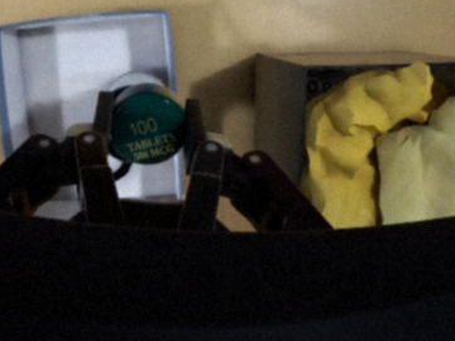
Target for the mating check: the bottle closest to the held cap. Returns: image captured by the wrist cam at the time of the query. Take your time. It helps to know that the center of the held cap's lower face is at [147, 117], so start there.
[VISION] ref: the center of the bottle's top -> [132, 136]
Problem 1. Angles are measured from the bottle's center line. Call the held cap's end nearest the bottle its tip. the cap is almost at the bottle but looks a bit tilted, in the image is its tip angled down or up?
its tip is angled up.

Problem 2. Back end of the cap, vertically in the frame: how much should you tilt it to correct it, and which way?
10°, up

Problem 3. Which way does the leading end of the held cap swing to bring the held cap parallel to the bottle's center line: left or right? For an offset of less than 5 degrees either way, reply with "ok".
ok

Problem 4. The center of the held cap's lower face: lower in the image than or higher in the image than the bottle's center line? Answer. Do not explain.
Higher

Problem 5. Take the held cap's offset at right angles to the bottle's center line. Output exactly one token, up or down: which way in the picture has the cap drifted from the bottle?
up

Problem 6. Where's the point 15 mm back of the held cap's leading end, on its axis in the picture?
[147, 129]

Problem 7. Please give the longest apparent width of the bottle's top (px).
56 px

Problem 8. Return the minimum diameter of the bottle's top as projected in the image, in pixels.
53 px

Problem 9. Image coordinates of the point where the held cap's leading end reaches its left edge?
[110, 117]

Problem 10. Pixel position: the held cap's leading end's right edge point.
[184, 117]

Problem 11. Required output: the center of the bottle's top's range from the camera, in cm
23.0 cm

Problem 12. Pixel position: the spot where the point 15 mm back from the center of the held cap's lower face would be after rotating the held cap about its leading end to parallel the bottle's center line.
[147, 124]

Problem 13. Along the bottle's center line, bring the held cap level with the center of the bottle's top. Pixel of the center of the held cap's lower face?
[147, 113]

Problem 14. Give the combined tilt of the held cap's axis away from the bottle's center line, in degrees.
10 degrees
